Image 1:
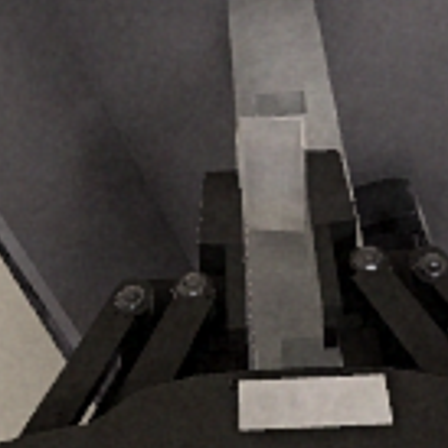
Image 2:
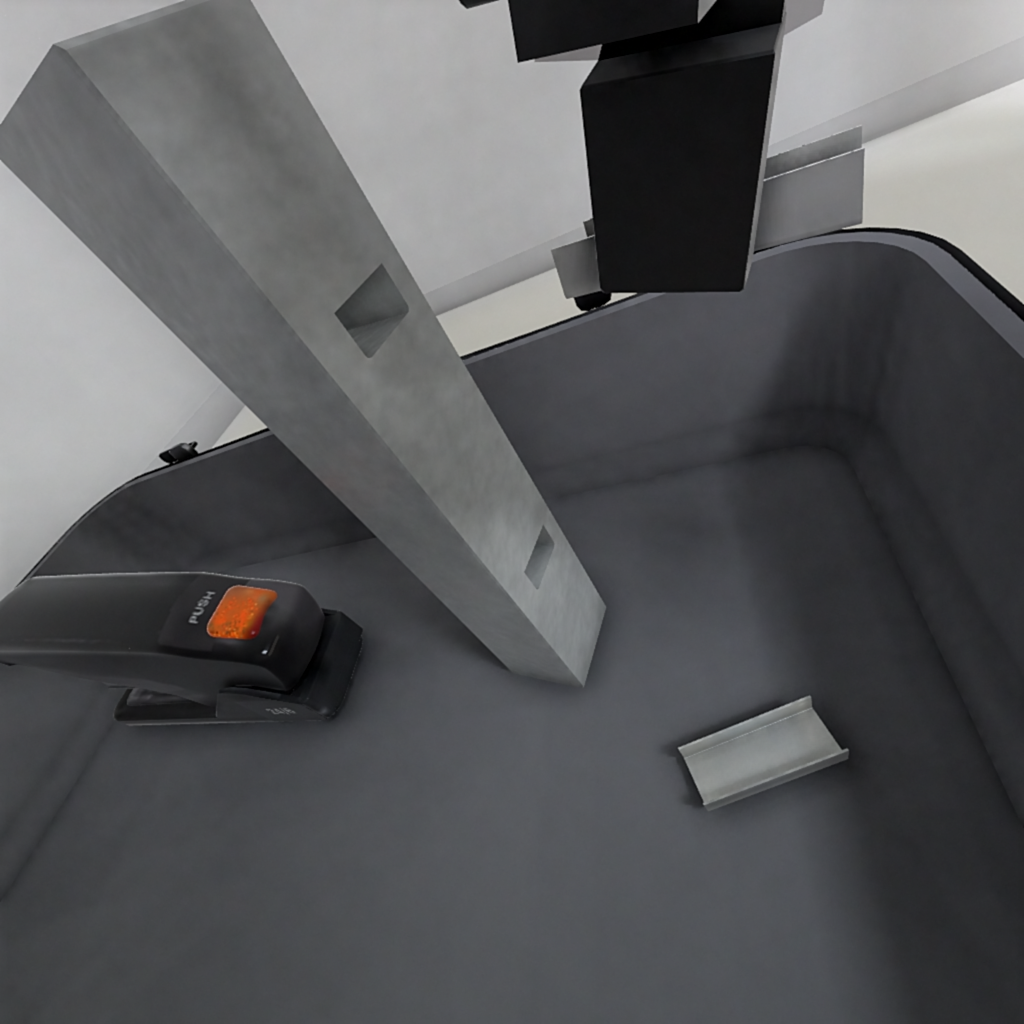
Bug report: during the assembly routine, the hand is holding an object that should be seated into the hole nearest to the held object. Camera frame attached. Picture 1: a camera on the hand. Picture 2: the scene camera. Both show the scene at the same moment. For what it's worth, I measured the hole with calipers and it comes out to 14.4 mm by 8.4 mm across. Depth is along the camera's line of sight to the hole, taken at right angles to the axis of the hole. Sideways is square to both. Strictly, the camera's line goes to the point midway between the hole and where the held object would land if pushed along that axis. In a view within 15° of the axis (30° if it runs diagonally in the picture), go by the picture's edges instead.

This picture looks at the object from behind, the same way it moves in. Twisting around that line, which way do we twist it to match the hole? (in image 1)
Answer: Counterclockwise.
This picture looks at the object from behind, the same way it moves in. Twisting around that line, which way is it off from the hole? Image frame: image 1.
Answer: Clockwise.
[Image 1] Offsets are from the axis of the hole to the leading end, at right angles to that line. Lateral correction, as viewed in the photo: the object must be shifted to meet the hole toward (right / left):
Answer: Right
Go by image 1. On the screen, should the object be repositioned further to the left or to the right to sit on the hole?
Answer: It should be repositioned further to the right.
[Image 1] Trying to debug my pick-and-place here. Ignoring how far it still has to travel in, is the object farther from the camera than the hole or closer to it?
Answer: Farther
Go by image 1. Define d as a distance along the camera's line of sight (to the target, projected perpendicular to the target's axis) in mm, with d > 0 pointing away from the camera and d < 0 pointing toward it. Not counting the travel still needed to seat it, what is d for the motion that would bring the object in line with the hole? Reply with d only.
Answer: -3.3
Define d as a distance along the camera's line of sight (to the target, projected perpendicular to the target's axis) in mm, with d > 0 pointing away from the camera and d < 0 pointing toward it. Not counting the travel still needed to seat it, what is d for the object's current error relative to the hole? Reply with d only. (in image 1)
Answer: 3.3
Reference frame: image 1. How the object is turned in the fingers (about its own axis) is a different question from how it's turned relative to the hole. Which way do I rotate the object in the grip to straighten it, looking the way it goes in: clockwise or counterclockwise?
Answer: counterclockwise
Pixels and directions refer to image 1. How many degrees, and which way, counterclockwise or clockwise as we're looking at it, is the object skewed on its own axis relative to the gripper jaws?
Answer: 8.1 degrees clockwise
